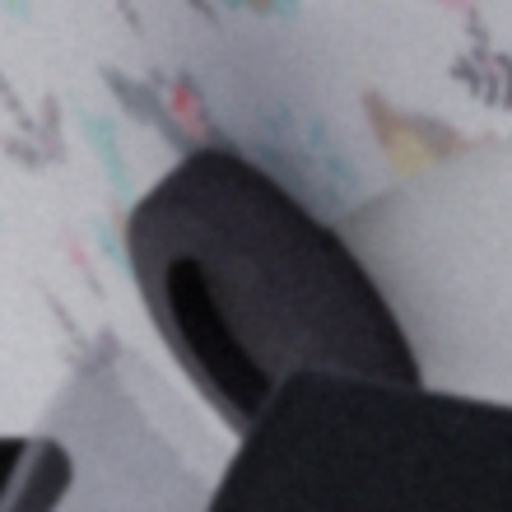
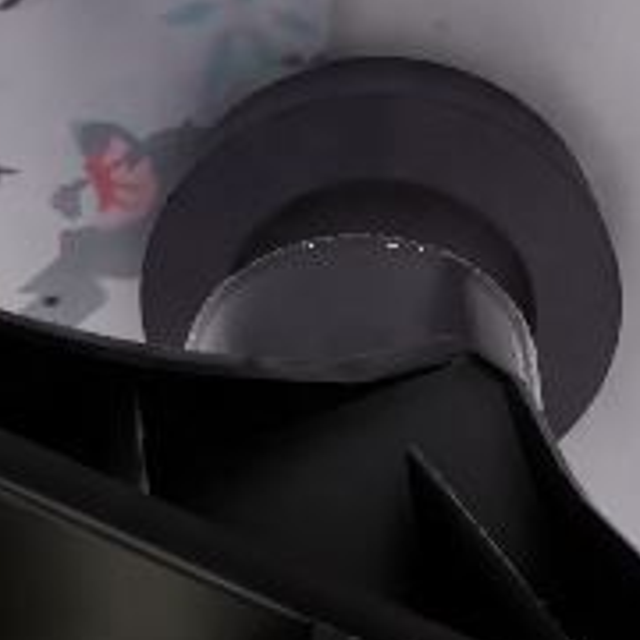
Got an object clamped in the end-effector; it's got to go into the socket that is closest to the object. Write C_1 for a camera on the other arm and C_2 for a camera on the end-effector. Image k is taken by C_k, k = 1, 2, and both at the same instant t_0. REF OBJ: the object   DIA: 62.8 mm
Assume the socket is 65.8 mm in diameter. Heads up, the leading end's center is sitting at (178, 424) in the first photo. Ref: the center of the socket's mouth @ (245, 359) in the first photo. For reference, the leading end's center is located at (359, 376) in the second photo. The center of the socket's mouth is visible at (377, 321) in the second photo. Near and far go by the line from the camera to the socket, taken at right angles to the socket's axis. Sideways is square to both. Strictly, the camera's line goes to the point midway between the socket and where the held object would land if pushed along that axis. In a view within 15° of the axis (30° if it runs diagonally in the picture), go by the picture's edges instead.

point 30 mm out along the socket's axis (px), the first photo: (181, 433)
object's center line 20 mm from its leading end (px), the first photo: (135, 480)
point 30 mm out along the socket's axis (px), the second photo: (374, 406)
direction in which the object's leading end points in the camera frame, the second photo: [0.02, -0.54, 0.84]
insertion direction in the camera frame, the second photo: [0.06, -0.43, 0.90]
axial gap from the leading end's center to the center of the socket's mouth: 0.0315 m
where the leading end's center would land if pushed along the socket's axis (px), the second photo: (365, 289)
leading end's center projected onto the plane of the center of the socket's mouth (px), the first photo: (247, 346)
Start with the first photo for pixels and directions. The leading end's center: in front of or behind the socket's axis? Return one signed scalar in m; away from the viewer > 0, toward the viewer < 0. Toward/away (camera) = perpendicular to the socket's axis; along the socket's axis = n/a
-0.0078
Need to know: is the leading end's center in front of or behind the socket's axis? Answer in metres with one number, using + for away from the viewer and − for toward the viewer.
-0.0078
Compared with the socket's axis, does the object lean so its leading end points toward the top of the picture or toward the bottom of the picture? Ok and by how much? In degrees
2° up
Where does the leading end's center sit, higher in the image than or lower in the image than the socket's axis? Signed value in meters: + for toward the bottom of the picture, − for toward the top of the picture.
-0.0022
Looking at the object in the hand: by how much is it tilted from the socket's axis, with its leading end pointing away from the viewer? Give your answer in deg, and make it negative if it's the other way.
-7
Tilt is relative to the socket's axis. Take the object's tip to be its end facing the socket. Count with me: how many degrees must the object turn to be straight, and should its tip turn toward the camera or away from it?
7 degrees, away from the camera.
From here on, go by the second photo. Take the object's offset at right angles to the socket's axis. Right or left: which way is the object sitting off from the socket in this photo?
left
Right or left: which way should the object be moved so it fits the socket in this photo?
right
